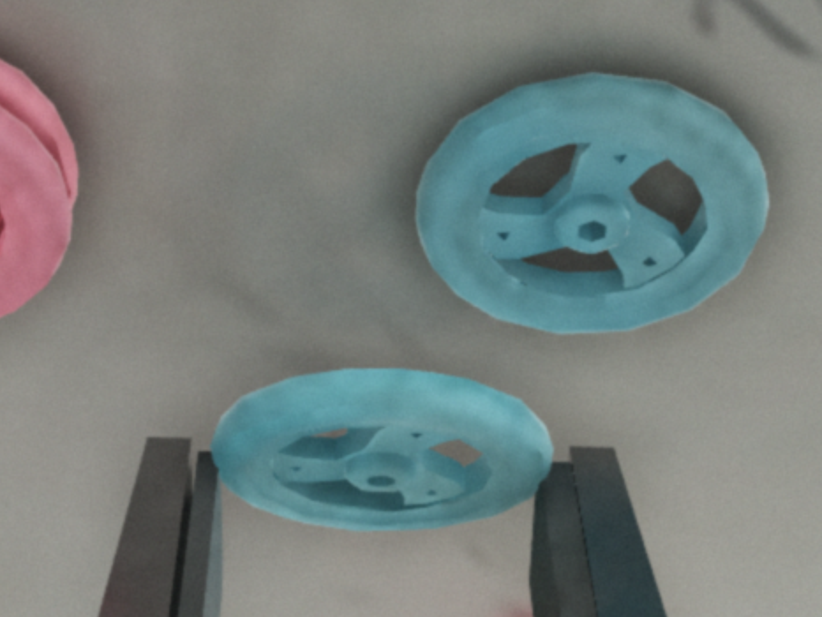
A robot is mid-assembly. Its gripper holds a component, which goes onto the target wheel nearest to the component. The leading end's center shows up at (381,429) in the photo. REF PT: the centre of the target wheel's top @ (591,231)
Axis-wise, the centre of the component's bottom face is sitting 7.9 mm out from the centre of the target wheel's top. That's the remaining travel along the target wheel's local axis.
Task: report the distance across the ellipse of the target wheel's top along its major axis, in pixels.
345
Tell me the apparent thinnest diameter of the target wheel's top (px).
232
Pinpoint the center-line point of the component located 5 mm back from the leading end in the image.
(381,481)
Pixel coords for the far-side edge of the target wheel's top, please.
(588,342)
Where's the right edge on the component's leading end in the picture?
(549,427)
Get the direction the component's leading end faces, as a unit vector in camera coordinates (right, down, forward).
[0.03, -0.85, 0.52]
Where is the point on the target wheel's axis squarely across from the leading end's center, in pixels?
(597,299)
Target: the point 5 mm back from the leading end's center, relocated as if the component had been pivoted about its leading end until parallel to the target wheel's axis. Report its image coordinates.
(381,474)
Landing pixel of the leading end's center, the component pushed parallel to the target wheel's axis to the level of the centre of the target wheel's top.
(382,361)
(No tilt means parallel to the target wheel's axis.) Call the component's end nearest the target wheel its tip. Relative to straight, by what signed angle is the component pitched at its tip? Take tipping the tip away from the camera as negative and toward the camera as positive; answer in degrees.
+14°
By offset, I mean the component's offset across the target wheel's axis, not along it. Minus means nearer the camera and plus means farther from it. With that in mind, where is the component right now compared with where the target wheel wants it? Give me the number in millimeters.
+17.0 mm
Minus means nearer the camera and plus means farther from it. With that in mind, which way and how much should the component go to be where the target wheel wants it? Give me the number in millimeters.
-17.0 mm
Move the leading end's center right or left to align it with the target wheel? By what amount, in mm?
19.1 mm right
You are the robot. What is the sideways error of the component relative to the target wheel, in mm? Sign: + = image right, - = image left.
-19.1 mm
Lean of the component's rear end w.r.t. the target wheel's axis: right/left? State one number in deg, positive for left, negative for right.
1
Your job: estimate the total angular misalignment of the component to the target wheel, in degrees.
14
